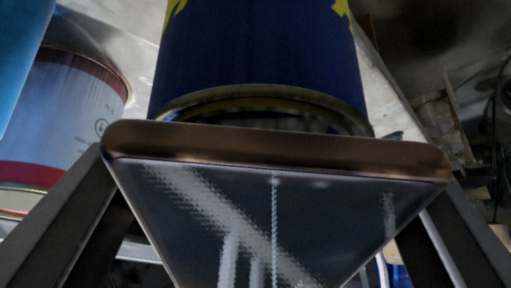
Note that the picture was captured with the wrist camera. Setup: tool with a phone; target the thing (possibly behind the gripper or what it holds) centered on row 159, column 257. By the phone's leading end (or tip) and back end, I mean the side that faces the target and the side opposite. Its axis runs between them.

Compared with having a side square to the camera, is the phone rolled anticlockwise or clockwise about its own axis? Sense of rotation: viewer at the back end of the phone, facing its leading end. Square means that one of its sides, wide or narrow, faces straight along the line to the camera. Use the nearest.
Clockwise

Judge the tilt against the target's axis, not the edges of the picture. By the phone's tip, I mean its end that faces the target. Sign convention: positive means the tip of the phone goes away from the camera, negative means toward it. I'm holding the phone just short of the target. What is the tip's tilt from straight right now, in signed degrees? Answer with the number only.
10

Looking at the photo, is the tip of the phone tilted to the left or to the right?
To the right.

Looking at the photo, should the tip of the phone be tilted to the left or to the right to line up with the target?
To the left.
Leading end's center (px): [257, 250]
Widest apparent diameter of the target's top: 237 px
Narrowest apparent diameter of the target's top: 103 px
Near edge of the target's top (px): [257, 91]
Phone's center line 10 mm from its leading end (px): [256, 274]
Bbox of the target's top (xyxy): [139, 92, 376, 195]
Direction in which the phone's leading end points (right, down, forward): [0.06, -0.80, 0.60]
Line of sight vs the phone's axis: 71°
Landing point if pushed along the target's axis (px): [257, 158]
